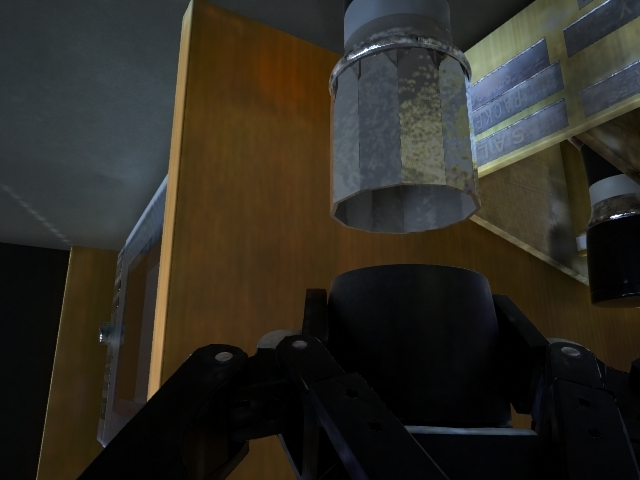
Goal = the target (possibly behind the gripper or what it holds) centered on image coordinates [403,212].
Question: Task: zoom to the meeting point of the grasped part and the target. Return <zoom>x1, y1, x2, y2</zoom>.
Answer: <zoom>270, 110, 640, 480</zoom>
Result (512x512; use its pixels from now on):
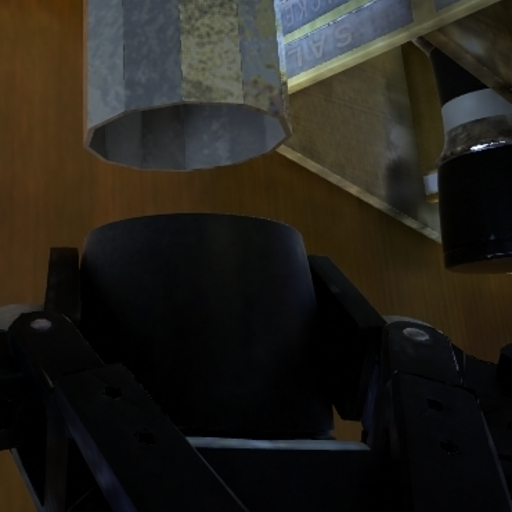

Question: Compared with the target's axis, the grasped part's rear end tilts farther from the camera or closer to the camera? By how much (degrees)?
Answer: closer, 1°

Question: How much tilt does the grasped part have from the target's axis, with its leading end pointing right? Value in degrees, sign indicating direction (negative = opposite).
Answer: 1

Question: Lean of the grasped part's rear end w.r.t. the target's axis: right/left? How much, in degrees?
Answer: left, 1°

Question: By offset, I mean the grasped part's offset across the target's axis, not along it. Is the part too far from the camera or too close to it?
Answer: Too far from the camera, by 4 mm.

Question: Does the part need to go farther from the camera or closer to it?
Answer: Closer to the camera, by 4 mm.
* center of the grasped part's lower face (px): [190, 238]
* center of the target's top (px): [185, 142]
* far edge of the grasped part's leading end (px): [191, 258]
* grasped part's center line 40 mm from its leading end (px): [195, 414]
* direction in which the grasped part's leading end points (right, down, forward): [0.03, -0.95, 0.30]
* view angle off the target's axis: 70°
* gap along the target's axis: 23 mm
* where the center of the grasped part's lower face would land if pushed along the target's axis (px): [185, 147]
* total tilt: 2°
